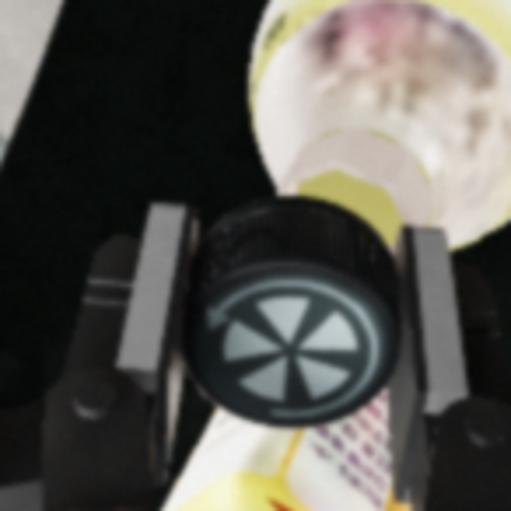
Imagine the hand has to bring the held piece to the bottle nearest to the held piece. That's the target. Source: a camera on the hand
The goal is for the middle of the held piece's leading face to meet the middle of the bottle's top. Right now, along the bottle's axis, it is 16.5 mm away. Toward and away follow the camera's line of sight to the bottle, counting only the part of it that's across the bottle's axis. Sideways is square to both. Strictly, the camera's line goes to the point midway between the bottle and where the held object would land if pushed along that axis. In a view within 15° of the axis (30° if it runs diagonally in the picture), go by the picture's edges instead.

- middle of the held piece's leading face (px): [293, 283]
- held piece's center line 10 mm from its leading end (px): [291, 323]
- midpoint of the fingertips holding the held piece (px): [293, 288]
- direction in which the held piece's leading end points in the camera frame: [-0.01, -0.55, 0.84]
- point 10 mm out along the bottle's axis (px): [325, 264]
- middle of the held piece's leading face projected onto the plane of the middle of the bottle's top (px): [323, 229]
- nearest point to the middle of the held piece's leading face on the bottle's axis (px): [313, 286]
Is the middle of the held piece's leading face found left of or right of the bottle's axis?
left
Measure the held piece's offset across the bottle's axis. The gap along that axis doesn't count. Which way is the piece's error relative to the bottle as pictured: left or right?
Left
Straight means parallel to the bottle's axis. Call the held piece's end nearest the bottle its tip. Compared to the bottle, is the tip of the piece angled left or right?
Left.
